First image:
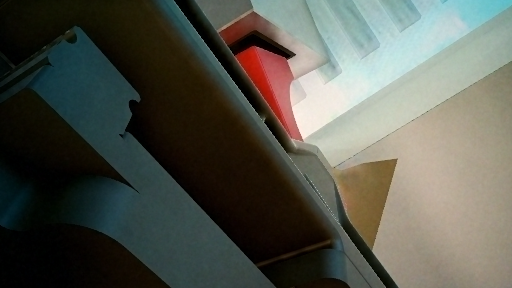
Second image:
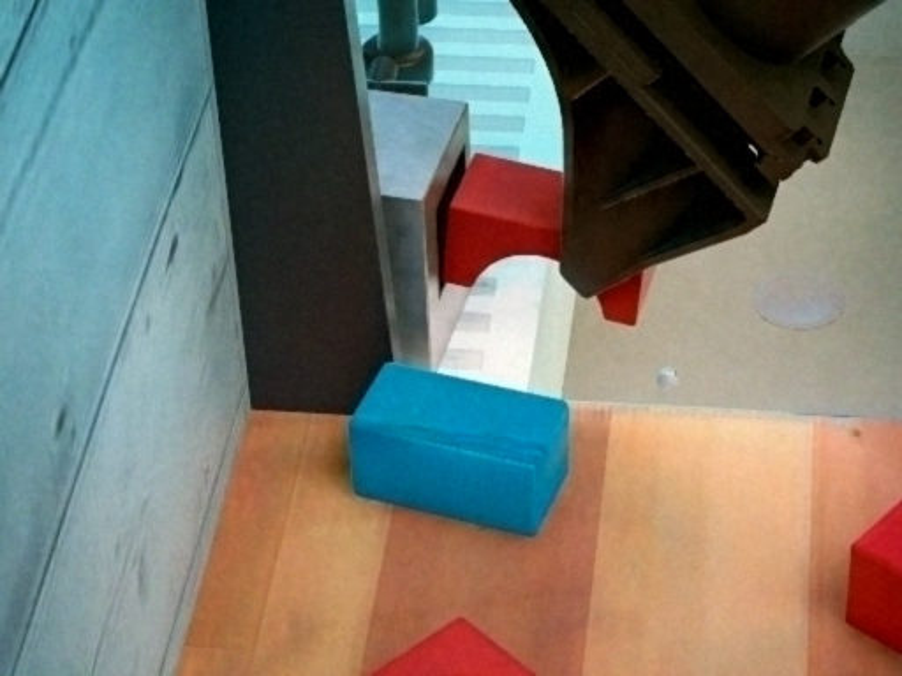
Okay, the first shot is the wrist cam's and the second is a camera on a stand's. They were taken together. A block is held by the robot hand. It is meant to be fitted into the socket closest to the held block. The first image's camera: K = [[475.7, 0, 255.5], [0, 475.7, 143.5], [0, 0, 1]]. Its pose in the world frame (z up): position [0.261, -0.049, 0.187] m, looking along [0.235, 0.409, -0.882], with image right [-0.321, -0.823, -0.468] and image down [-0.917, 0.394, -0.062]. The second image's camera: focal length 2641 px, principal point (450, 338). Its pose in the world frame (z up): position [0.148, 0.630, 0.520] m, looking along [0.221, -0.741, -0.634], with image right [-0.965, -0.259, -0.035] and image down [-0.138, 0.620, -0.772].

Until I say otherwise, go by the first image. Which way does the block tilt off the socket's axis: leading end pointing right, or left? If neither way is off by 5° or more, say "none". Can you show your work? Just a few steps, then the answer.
Leading end at (235, 70)
10 mm back along its center line: (245, 95)
If it were straight, that would be at (244, 95)
The difference has a component of 0.9 px right
At about 2.84 px/mm, that's 0.9 / 2.84 = 0.3 mm
Its rear end leans asin(0.3 / 10) = 2° that way, so its leading end points left
So: none
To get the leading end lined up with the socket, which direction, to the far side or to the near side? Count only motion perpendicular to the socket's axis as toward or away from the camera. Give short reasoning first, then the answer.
The first image: leading end at (235, 70), socket at (236, 66)
The second image: leading end at (458, 216), socket at (451, 221)
Let g be the gap along the axis, d the offset away from the first image's camera, and s the offset to the right in the first image
s ≈ -0.7 mm
In the first image it looks 1.1 mm out along the axis: 0.92 g + 0.39 d = 1.1
In the second image it looks -1.7 mm across the axis (down is positive): 0.97 d - 0.24 s = -1.7
Solving: g = 2.0 mm, d = -1.9 mm
So: far side
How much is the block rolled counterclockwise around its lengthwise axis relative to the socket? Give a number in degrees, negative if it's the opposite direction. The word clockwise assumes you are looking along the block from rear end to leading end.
-1
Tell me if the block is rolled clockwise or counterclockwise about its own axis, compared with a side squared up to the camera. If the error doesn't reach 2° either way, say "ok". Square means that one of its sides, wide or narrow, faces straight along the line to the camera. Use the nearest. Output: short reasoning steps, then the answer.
Across its leading end, its midline runs from (202, 88) to (271, 51)
Square to the camera, that would run from (196, 85) to (274, 55)
So it's rolled about 23° counterclockwise
So: counterclockwise
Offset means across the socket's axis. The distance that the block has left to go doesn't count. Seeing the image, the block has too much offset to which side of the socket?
The left
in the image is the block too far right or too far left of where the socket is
too far left
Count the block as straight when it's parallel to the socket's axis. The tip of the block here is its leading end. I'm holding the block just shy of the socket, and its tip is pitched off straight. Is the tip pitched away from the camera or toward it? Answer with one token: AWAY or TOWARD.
TOWARD
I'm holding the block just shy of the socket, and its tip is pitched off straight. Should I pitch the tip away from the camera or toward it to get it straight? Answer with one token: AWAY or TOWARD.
AWAY
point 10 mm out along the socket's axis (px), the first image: (245, 91)
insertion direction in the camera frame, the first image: [-0.32, -0.92, 0.24]
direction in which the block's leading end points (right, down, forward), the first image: [-0.36, -0.92, 0.14]
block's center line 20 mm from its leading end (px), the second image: (522, 230)
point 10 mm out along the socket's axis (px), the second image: (483, 225)
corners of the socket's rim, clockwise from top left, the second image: (463, 149), (467, 231), (439, 293), (436, 210)
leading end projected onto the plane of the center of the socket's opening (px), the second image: (451, 215)
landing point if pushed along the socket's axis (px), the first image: (233, 65)
